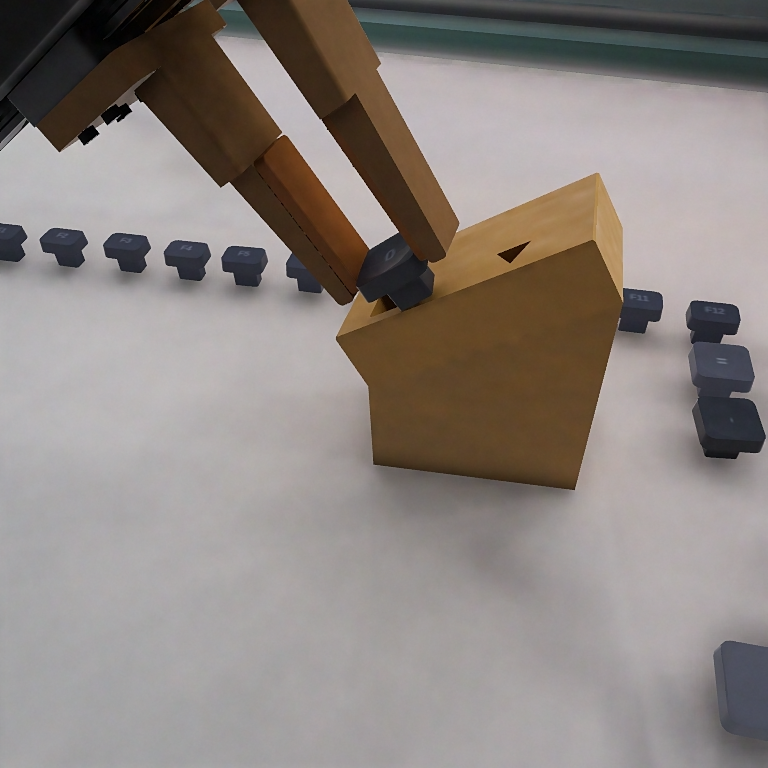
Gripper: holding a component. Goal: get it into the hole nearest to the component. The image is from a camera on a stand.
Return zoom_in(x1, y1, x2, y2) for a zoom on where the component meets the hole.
zoom_in(310, 200, 480, 370)
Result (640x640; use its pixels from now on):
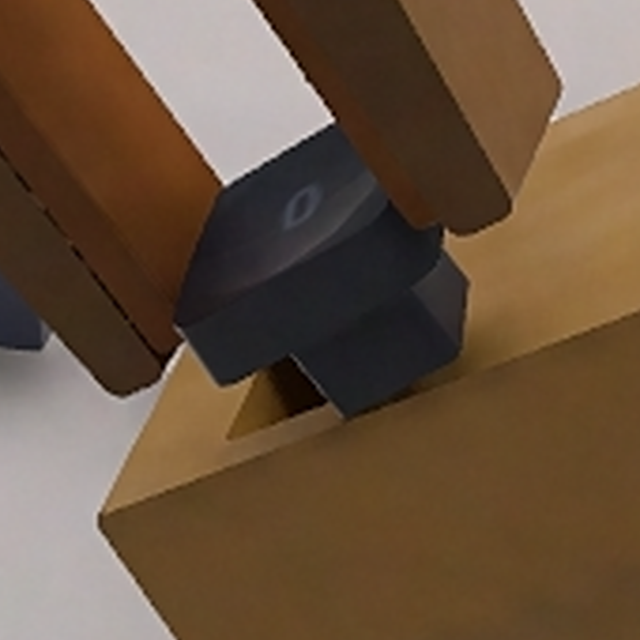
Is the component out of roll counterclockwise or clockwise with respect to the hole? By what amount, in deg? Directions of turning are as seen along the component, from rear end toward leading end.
5° counterclockwise
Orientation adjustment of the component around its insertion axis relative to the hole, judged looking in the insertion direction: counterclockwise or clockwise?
clockwise
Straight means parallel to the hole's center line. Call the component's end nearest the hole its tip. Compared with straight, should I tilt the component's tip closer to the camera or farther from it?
Closer to the camera.
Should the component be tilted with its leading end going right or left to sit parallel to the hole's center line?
Left
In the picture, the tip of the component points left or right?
right
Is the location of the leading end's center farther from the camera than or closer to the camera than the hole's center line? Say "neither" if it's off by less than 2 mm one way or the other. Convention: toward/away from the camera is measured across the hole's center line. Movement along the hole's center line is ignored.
Closer
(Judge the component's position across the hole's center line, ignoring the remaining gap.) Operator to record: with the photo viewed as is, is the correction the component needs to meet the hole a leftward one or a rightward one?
Leftward
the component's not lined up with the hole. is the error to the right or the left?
to the right
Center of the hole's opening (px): x=305, y=378
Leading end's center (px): x=405, y=347
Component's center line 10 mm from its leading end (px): x=306, y=225
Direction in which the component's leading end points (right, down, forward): [0.59, 0.64, 0.49]
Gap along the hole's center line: 1.3 mm
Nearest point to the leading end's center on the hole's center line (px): x=294, y=361
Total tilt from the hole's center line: 8°
